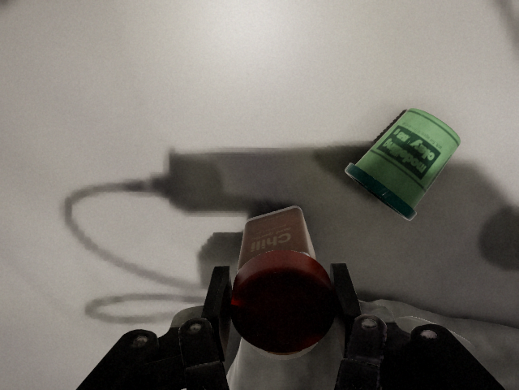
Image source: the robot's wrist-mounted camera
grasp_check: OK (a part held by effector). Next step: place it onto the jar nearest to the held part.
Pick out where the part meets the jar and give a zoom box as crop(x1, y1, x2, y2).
crop(160, 100, 450, 390)
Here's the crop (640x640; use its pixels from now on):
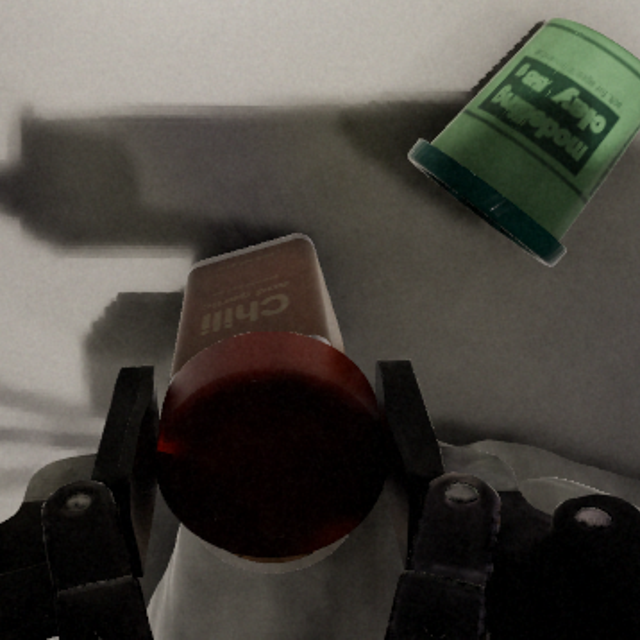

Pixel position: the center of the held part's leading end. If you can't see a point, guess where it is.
(269, 423)

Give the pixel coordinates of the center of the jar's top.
(272, 503)

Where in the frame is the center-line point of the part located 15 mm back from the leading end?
(270, 472)

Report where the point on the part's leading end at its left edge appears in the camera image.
(160, 425)

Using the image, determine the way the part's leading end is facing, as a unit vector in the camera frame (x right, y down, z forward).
[0.04, -0.39, 0.92]

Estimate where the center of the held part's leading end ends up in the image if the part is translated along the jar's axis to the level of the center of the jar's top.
(268, 404)

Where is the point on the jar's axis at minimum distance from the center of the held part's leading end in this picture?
(272, 525)

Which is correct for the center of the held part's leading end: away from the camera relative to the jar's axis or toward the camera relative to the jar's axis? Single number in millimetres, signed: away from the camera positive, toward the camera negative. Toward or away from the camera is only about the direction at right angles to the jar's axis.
-24.6

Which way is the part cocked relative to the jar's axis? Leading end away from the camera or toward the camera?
Toward
